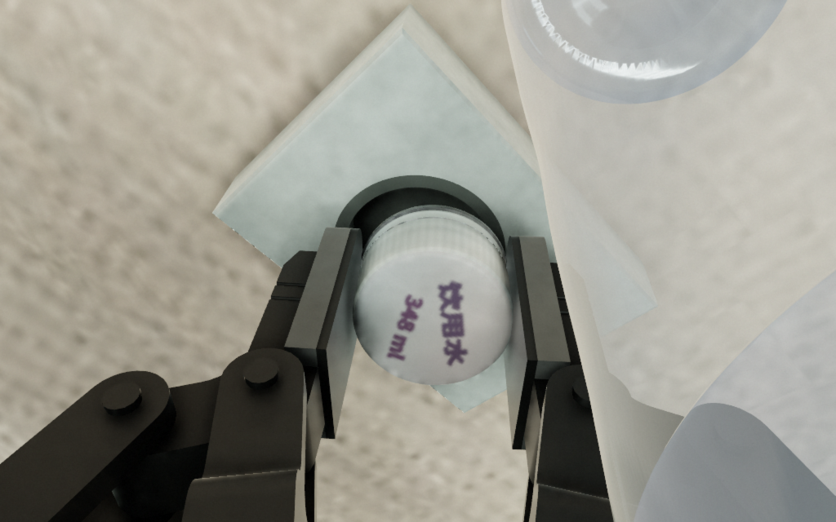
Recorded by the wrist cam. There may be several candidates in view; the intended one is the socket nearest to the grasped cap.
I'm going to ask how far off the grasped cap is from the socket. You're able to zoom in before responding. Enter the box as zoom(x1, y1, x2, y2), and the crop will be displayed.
zoom(230, 50, 580, 400)
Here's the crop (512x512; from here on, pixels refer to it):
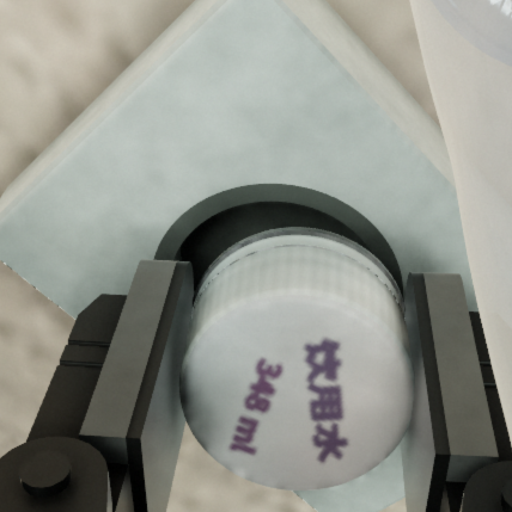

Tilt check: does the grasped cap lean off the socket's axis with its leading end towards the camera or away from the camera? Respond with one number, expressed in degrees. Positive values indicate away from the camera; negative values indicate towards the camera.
9

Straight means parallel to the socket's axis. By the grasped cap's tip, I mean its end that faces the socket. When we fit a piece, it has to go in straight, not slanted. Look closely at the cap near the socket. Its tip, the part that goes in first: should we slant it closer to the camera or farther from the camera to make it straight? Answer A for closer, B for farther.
A

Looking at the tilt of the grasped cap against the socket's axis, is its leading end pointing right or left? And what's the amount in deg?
0°

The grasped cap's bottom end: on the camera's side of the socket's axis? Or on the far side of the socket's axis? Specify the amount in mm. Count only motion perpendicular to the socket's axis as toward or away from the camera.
1.7 mm to the camera's side

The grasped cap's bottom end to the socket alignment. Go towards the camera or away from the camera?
away
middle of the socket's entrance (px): (276, 295)
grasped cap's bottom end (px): (297, 327)
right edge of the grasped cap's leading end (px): (405, 339)
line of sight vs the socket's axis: 35°
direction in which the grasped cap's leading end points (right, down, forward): [0.06, -0.45, 0.89]

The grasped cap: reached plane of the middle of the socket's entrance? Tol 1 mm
no
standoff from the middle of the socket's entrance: 9.6 mm
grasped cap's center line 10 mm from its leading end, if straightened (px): (293, 371)
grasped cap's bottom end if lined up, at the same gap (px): (271, 333)
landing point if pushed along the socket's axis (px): (301, 289)
